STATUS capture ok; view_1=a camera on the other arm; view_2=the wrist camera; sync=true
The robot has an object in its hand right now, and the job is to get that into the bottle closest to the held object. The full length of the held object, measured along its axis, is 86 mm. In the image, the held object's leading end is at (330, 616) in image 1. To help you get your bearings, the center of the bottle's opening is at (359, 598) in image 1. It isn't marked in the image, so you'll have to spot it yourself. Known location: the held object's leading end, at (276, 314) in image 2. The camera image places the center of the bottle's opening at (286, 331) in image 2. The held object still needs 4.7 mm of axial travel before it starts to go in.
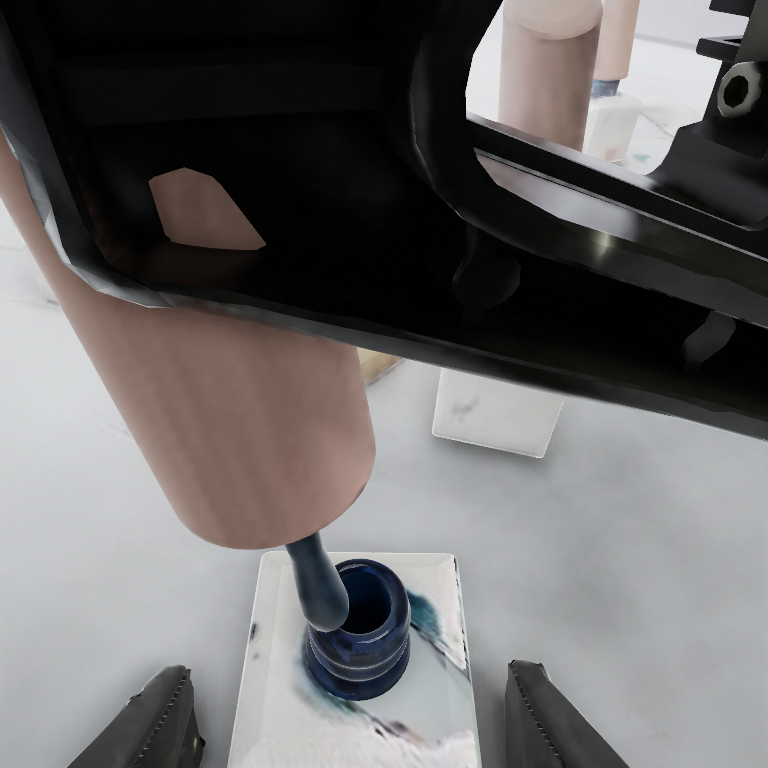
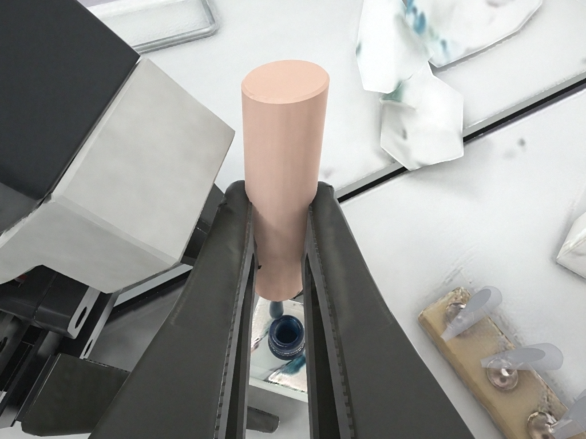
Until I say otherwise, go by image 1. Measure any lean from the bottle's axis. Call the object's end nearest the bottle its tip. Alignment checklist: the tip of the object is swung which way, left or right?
right

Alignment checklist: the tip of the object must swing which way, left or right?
left

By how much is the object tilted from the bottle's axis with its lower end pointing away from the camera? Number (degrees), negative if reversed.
-1

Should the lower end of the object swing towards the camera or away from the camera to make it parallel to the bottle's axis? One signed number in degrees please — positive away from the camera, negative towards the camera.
1
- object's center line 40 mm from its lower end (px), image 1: (213, 292)

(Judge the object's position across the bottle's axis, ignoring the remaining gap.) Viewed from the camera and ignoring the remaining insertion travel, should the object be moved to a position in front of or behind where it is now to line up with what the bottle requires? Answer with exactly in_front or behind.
behind

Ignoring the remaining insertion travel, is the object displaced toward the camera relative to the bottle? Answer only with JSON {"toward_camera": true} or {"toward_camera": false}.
{"toward_camera": true}
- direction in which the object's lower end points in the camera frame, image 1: [0.11, 0.74, 0.66]
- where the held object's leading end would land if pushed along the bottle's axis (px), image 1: (330, 635)
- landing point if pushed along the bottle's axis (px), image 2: (276, 318)
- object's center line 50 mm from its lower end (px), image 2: (279, 219)
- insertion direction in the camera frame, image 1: [-0.04, 0.73, 0.68]
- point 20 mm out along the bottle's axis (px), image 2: (284, 313)
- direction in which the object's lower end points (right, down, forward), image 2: [-0.05, 0.61, 0.79]
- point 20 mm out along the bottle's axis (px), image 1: (363, 495)

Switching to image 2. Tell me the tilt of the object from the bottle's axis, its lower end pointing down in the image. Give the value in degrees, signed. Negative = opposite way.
8
